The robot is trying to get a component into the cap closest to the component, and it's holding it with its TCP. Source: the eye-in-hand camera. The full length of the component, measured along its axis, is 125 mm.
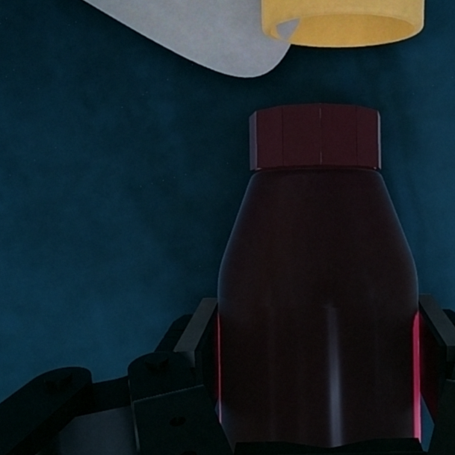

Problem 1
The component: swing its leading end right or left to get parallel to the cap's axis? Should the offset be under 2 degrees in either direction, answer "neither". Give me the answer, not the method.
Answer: neither

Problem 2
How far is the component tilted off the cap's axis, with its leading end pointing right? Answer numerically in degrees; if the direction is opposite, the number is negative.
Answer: -1

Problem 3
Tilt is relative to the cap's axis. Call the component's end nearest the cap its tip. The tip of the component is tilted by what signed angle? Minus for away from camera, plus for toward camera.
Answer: -7°

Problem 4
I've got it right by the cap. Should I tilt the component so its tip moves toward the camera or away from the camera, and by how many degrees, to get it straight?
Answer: Tip toward the camera, 7°

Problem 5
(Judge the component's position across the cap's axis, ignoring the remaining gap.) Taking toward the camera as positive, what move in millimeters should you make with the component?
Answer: 4.0 mm

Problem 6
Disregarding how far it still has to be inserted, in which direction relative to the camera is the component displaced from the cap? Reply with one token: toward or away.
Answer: away

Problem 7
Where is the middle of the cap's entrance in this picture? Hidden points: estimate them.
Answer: (342, 32)

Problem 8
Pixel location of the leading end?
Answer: (315, 116)

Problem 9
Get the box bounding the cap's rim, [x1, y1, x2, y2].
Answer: [271, 13, 414, 46]

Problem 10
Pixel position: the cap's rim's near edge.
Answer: (344, 13)

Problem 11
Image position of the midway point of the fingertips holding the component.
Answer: (317, 329)

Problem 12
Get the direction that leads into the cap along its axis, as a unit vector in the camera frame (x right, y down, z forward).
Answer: [-0.01, -0.99, -0.13]

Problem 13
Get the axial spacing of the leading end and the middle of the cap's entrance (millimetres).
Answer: 22.2 mm

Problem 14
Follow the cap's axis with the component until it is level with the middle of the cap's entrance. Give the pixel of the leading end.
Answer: (314, 36)

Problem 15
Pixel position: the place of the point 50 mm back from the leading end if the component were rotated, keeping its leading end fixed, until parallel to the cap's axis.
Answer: (316, 286)
